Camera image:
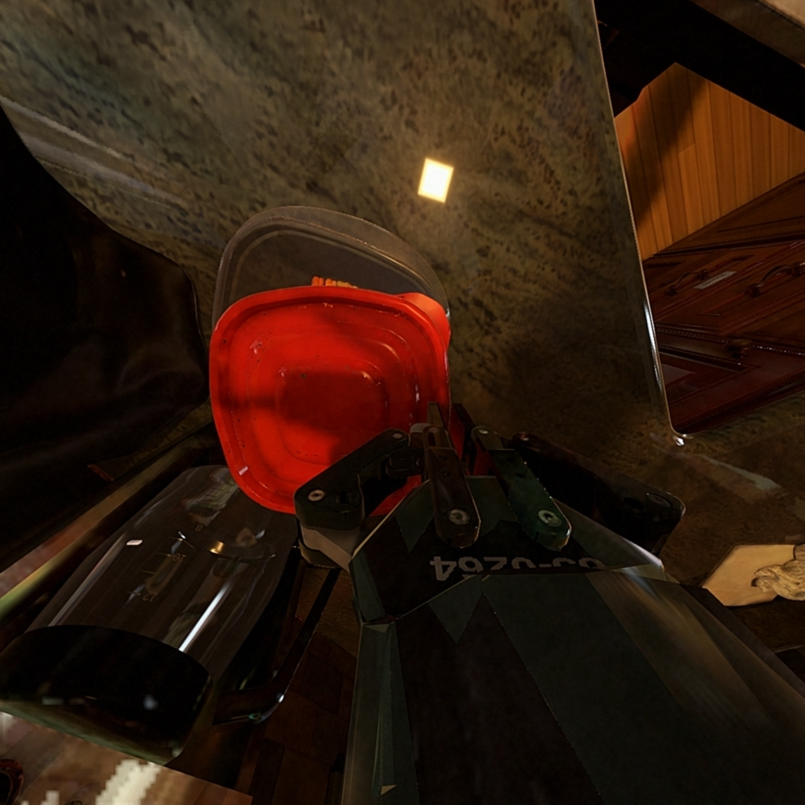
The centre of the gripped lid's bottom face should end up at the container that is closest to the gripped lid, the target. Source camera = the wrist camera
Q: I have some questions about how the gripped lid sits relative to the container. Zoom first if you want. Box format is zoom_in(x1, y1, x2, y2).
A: zoom_in(80, 160, 580, 660)
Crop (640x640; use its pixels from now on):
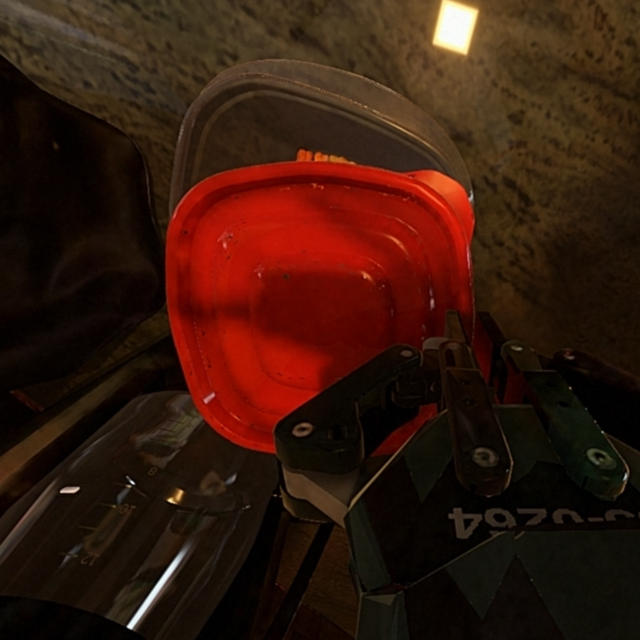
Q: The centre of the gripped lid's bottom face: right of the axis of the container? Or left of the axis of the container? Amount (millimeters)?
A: 8.8 mm right
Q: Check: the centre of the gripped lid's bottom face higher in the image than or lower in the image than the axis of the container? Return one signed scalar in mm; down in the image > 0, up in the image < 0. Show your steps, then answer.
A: Leading end at (331, 317), container at (316, 255)
Gap along the axis ≈ 15.5 mm
Pushed straight on, it lands at (337, 306)
Its miss has a component of 50.9 px down in the image
Scale that way ≈ 1.7 px/mm
Offset = 50.9 / 1.7 = 29.9 mm
=> 29.9
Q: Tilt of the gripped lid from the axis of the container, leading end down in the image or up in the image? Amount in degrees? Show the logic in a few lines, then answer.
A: Leading end at (331, 317)
10 mm back along its center line: (326, 322)
If it were straight, that would be at (327, 326)
The difference has a component of 3.2 px up in the image
At about 1.78 px/mm, that's 3.2 / 1.78 = 1.8 mm
Its tail end leans asin(1.8 / 10) = 10° that way, so its leading end points down in the image
=> 10 degrees down
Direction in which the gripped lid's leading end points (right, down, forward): [0.00, -0.24, 0.97]
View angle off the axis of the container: 21 degrees
